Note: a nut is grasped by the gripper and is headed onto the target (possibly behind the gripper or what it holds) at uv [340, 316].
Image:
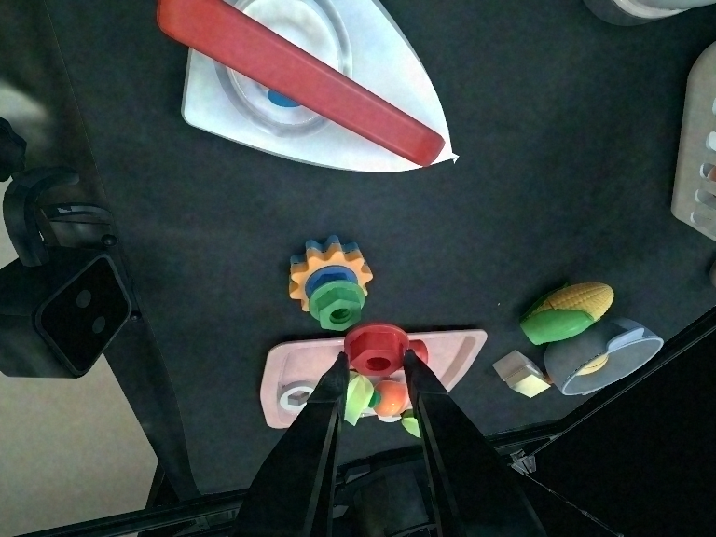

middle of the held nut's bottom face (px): (376, 342)
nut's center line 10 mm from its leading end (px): (377, 359)
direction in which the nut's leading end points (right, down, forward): [0.00, -0.66, 0.75]
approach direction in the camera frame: [-0.24, -0.61, 0.76]
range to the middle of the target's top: 15.7 cm
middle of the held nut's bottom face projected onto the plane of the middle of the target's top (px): (366, 314)
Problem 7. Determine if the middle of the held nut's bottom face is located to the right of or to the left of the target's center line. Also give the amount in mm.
right, 14.7 mm
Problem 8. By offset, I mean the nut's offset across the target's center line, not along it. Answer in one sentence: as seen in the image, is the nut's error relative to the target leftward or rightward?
Its error is rightward.
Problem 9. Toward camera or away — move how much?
5.4 mm toward the camera.
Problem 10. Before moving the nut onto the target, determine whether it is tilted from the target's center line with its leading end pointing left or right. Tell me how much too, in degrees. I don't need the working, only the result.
right, 14 degrees
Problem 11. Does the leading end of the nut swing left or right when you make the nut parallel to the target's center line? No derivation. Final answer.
left
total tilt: 14 degrees
